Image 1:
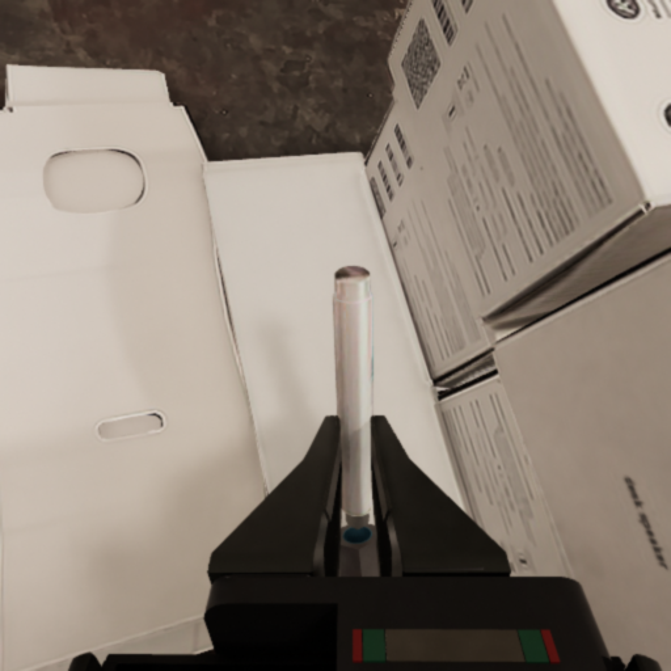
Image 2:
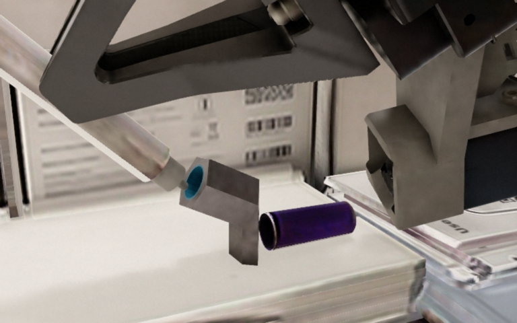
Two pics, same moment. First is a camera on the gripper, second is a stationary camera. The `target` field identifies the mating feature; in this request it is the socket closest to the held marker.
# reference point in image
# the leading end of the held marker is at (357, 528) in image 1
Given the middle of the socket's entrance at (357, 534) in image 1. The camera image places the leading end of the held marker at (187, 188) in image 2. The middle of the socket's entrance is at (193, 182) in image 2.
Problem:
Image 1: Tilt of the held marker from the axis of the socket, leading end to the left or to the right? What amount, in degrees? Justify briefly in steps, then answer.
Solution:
Leading end at (357, 528)
50 mm back along its center line: (355, 425)
If it were straight, that would be at (344, 408)
The difference has a component of 9.1 px to the right
At about 2.78 px/mm, that's 9.1 / 2.78 = 3.3 mm
Its back end leans asin(3.3 / 50) = 4° that way, so its leading end points to the left
Answer: Left, 4°

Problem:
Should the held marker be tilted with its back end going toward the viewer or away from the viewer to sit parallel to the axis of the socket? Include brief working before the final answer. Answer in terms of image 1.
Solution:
If it were straight, the held marker would be seen about 56° from end-on
It's seen about 42° from end-on
Its back end leans 56 - 42 = 14° toward the viewer, so its leading end points away from the viewer
Answer: Away

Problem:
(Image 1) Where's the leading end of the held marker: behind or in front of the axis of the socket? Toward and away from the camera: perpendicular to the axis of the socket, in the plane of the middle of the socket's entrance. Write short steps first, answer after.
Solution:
Image 1: leading end at (357, 528), socket at (357, 534)
Image 2: leading end at (187, 188), socket at (193, 182)
Let g be the gap along the axis, d the offset away from image 1's camera, and s the offset to the right in image 1
s ≈ 0.4 mm
In image 1 it looks 2.2 mm out along the axis: 0.83 g + 0.56 d = 2.2
In image 2 it looks 2.5 mm across the axis (down is positive): 0.89 d - 0.45 s = 2.5
Solving: g = 0.6 mm, d = 3.0 mm
Answer: Behind
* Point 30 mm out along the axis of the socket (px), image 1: (349, 463)
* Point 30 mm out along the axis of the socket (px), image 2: (104, 147)
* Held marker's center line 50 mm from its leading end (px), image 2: (56, 88)
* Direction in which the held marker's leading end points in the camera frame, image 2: [0.65, 0.56, 0.51]
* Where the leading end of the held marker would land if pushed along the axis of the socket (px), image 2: (188, 188)
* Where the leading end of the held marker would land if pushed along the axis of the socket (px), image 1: (357, 529)

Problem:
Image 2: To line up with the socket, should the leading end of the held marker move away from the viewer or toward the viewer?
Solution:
Toward

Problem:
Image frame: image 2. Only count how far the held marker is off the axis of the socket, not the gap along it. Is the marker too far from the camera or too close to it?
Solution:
Too far from the camera, by 1.7 mm.
